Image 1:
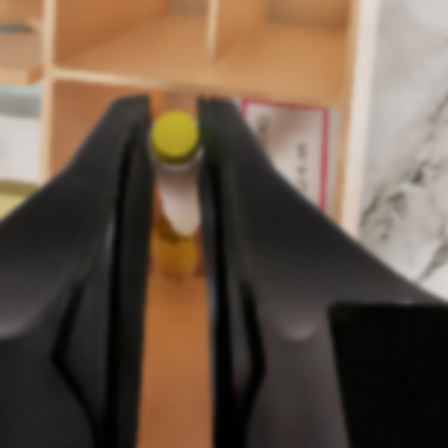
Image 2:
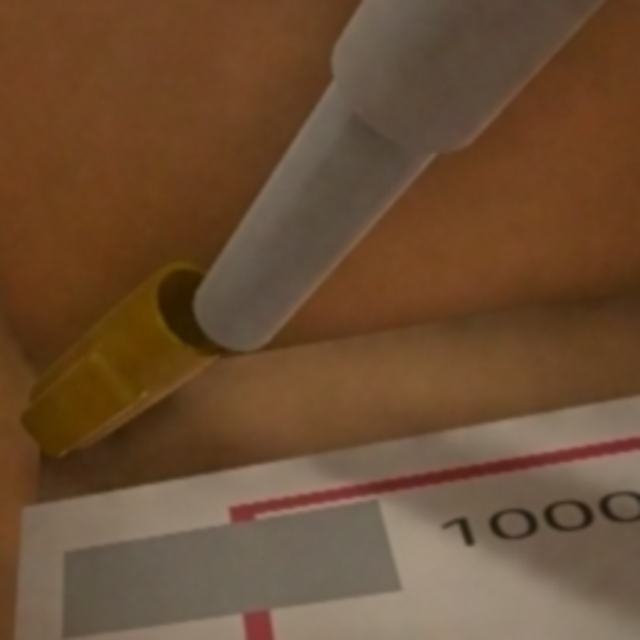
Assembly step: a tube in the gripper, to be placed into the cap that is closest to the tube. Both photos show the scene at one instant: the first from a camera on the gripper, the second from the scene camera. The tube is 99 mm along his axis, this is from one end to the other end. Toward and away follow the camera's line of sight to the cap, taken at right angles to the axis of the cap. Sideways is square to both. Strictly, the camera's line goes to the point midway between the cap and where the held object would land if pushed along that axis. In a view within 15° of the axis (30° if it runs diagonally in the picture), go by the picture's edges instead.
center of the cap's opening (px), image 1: [174, 229]
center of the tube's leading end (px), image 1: [185, 221]
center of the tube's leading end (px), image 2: [234, 312]
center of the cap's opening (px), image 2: [195, 308]
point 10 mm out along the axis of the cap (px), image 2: [262, 255]
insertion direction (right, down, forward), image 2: [-0.49, 0.37, 0.79]
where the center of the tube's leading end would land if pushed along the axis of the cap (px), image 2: [203, 335]
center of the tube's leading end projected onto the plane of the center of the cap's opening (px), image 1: [184, 227]
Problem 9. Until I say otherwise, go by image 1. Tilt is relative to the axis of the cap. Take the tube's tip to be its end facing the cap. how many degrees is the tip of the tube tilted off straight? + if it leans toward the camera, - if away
-14°
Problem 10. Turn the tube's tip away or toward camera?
toward
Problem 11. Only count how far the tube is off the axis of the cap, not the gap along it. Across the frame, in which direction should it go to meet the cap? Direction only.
left
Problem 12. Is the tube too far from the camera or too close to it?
Too far from the camera, by 0.6 mm.
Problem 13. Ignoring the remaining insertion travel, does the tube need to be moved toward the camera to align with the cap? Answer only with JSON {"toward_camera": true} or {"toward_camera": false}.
{"toward_camera": true}
